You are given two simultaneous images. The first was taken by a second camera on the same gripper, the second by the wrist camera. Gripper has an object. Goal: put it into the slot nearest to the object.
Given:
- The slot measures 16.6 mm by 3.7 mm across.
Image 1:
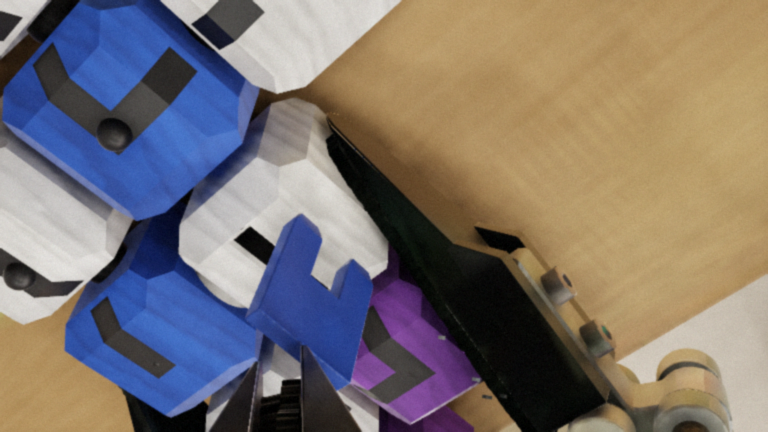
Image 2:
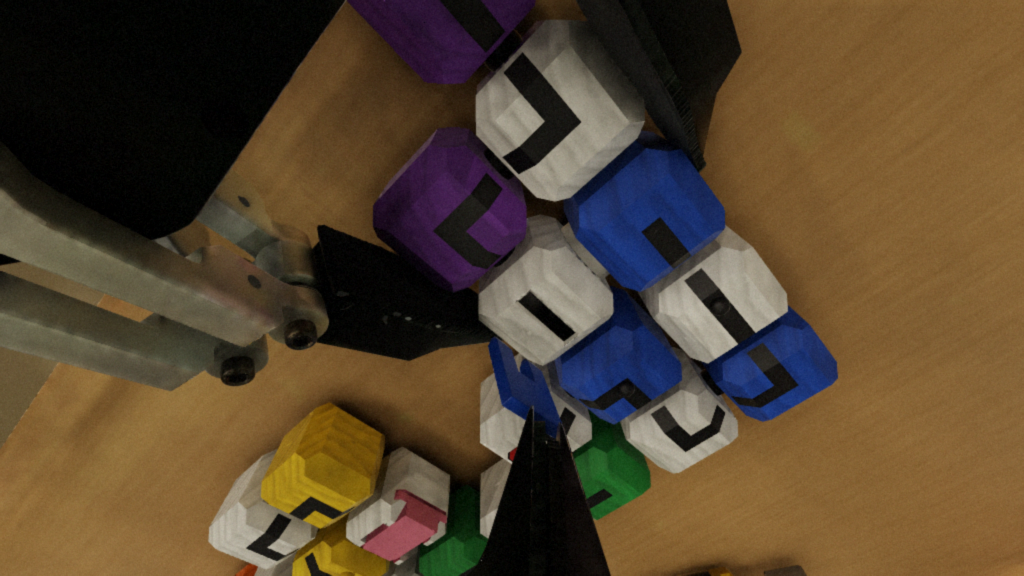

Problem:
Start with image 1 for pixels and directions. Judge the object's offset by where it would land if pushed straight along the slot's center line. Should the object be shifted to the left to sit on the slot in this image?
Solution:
Yes
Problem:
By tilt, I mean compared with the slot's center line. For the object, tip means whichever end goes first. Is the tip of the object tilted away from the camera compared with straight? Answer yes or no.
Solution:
no
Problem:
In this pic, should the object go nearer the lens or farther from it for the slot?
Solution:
Farther
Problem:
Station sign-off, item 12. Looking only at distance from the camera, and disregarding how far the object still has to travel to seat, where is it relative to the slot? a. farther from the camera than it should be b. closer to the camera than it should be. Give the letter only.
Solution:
b
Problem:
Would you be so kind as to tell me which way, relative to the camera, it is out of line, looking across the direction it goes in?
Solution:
Toward the camera
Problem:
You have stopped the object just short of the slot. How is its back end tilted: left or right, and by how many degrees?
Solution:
Left, 8°
